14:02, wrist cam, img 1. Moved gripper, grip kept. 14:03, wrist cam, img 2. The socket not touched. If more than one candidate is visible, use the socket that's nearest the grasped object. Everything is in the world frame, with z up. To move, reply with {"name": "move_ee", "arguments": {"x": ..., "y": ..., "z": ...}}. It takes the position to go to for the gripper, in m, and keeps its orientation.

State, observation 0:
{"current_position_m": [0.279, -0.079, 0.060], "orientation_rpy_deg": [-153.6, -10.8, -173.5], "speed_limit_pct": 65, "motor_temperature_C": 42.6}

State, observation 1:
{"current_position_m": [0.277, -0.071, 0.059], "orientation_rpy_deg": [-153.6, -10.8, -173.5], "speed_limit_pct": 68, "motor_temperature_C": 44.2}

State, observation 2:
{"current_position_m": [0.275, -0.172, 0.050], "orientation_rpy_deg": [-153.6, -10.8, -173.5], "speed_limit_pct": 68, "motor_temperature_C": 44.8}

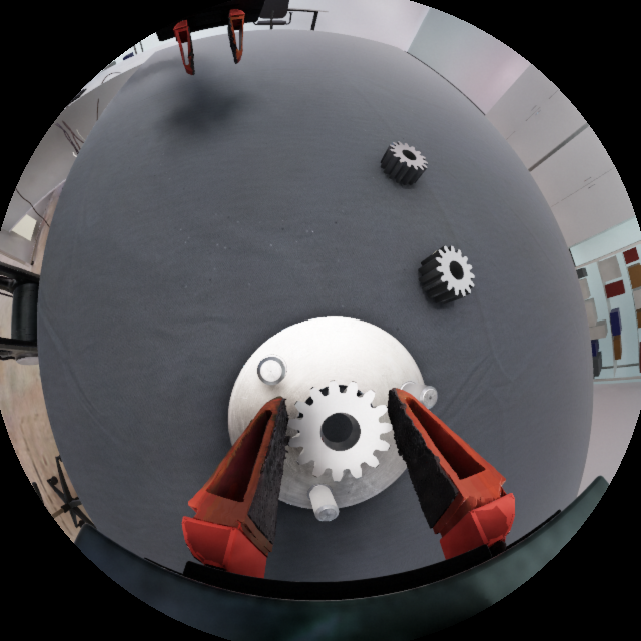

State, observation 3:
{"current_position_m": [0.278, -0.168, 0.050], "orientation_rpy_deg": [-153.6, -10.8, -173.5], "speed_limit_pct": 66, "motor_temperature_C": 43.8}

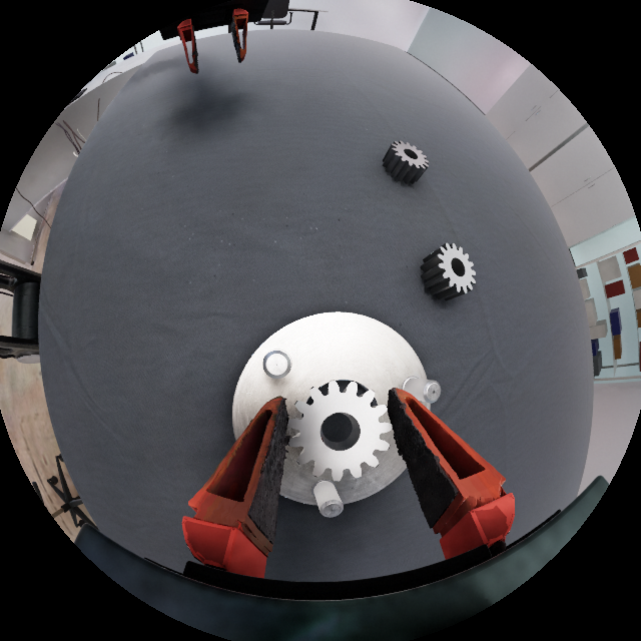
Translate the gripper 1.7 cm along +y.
{"name": "move_ee", "arguments": {"x": 0.278, "y": -0.151, "z": 0.050}}
